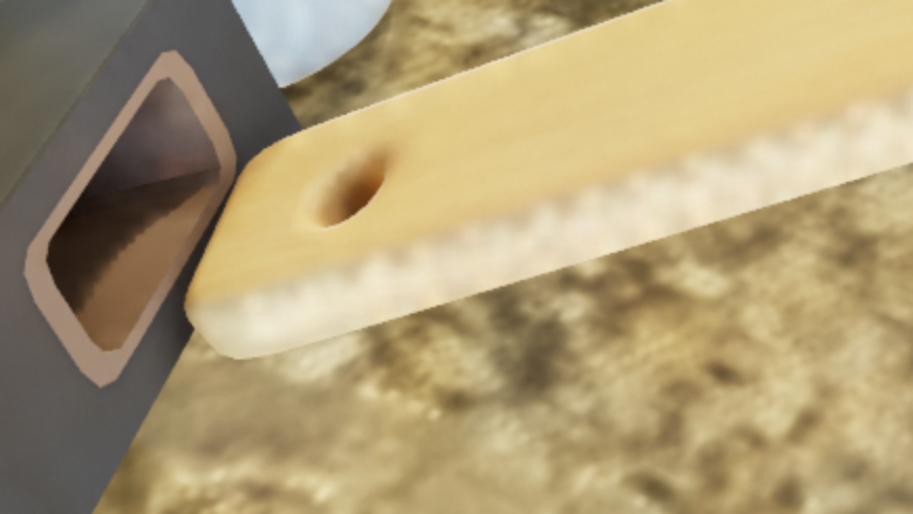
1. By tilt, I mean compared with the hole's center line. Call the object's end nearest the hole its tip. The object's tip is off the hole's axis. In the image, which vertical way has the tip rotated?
Down
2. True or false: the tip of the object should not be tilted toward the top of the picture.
False
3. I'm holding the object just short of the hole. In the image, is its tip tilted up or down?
Down
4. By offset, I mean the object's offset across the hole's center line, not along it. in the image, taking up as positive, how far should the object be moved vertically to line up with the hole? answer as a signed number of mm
+6.6 mm
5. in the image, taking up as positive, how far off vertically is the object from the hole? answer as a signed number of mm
-6.6 mm
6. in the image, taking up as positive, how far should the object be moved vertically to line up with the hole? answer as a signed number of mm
+6.6 mm
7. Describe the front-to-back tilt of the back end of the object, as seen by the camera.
Leaning toward the camera
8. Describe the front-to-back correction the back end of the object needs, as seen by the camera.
Leaning away from the camera
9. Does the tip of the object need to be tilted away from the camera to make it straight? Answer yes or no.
no
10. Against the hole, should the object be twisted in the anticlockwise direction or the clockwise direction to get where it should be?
clockwise
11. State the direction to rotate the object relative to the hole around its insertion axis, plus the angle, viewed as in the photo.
clockwise, 6°
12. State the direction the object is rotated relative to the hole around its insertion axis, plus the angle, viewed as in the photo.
counterclockwise, 6°
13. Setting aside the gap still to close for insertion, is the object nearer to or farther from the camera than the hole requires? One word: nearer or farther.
farther
